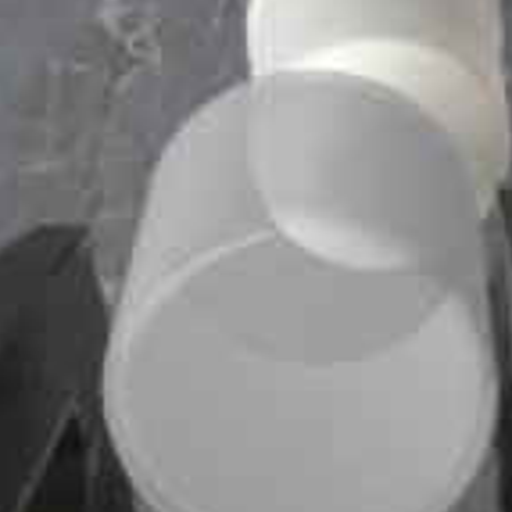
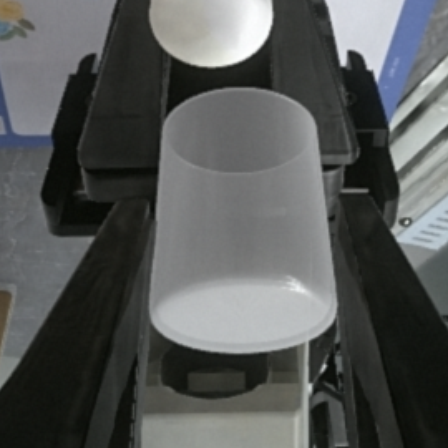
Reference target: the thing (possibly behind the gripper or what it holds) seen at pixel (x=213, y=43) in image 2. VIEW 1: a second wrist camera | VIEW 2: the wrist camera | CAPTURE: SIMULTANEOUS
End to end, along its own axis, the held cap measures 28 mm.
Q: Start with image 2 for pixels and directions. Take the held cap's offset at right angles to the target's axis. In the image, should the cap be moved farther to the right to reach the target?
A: No
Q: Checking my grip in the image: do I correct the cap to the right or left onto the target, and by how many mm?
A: Left, 4 mm
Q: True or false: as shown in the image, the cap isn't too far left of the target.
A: True
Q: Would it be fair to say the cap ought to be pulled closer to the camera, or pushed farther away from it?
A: pulled
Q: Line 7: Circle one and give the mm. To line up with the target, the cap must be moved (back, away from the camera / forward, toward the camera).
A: Forward, toward the camera, 2 mm
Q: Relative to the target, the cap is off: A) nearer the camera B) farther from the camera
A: B
